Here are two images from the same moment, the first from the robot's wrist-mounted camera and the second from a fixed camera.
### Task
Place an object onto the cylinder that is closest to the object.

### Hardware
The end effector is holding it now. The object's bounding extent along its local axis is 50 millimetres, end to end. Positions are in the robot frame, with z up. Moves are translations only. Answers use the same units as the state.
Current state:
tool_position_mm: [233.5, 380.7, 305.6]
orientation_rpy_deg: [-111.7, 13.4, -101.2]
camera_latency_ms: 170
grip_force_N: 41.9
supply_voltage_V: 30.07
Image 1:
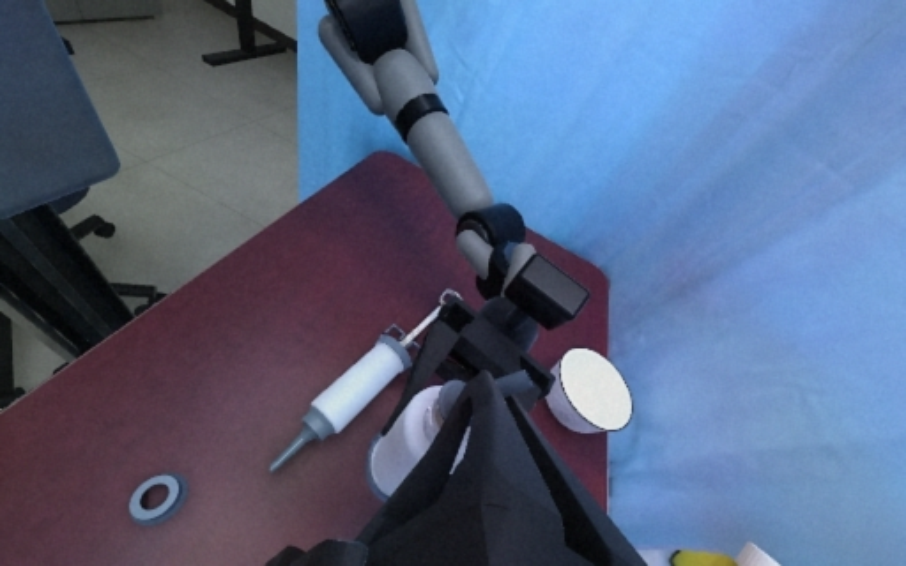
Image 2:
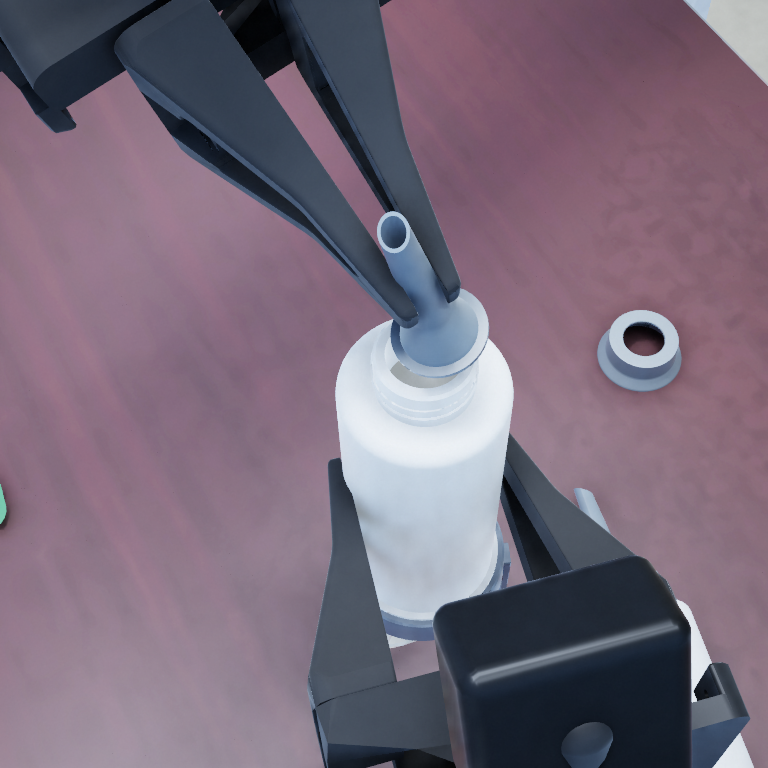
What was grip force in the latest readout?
41.9 N
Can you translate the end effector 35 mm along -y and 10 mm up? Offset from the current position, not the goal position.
[0.0, -35.0, 10.0]
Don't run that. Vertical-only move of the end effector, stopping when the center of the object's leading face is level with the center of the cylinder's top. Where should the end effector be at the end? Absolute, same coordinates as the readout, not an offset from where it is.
[233.5, 380.7, 295.7]
